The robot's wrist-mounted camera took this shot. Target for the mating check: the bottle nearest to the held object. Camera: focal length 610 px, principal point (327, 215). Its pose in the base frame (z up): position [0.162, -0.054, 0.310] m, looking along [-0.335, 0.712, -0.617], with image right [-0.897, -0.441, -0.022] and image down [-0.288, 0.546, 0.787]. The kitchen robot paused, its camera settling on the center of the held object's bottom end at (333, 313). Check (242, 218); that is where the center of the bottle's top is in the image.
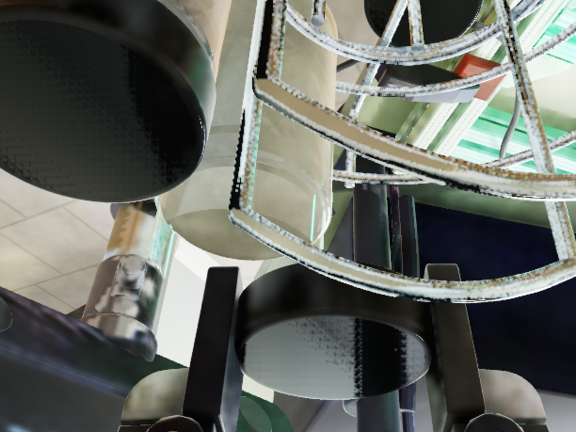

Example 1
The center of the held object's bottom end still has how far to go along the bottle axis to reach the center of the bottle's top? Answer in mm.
21 mm
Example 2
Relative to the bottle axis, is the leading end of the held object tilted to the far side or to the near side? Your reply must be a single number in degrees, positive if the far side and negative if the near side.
0.4
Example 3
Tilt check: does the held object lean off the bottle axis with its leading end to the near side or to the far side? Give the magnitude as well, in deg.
0.4 deg to the far side
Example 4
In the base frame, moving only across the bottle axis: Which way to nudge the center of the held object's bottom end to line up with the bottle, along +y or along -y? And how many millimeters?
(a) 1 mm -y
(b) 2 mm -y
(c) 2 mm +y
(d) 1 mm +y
c
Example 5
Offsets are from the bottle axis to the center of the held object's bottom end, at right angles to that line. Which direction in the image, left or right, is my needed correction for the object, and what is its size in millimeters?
Left, 23 mm
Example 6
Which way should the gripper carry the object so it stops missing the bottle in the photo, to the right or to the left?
It should carry it to the left.
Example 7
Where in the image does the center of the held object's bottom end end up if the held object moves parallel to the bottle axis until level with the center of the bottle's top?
(334, 241)
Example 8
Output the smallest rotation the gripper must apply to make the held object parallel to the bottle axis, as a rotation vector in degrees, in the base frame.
[-1, 0, 0]
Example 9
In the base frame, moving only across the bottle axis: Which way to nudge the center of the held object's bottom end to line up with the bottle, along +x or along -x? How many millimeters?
24 mm +x
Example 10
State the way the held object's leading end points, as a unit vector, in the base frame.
[0.01, 0.01, -1.00]
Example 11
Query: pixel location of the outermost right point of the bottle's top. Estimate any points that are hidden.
(319, 224)
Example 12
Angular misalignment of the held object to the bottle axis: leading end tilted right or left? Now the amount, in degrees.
0.5 deg left
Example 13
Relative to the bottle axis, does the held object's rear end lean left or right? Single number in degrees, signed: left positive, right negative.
-0.5
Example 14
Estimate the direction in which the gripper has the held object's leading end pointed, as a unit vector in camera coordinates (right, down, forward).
[0.01, -0.78, 0.62]
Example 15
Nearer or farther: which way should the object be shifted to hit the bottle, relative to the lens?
Nearer
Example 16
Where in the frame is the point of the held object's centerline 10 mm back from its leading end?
(333, 352)
